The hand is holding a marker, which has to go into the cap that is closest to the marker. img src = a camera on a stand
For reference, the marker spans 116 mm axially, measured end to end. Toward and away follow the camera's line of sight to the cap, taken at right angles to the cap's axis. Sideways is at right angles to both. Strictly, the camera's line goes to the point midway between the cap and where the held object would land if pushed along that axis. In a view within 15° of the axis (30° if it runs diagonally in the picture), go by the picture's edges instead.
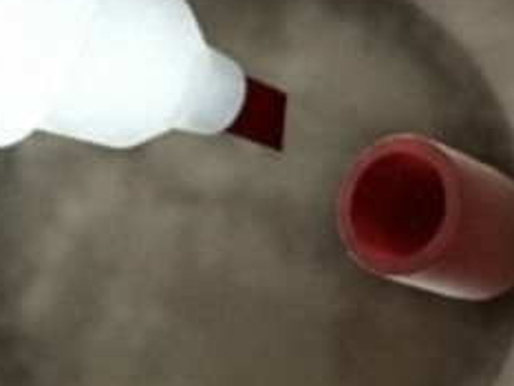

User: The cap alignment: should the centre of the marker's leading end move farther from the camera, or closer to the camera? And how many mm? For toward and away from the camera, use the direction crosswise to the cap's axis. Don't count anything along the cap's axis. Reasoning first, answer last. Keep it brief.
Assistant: Leading end at (274, 126), cap at (396, 204)
Gap along the axis ≈ 25.5 mm
Pushed straight in, it lands at (411, 184)
Its miss has a component of 6.7 px closer to the camera
Scale that way ≈ 7.71 px/mm
Offset = 6.7 / 7.71 = 0.9 mm
So: 0.9 mm farther

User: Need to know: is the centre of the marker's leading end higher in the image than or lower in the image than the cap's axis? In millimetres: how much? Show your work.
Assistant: Leading end at (274, 126), cap at (396, 204)
Gap along the axis ≈ 25.5 mm
Pushed straight in, it lands at (411, 184)
Its miss has a component of 24.7 px up in the image
Scale that way ≈ 8.86 px/mm
Offset = 24.7 / 8.86 = 2.8 mm
So: 2.8 mm higher
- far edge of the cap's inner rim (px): (354, 187)
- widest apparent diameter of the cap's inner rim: 109 px
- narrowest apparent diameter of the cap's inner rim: 93 px
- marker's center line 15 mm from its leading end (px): (138, 75)
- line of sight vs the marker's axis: 43 degrees
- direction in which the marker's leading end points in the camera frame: [0.67, 0.12, 0.73]
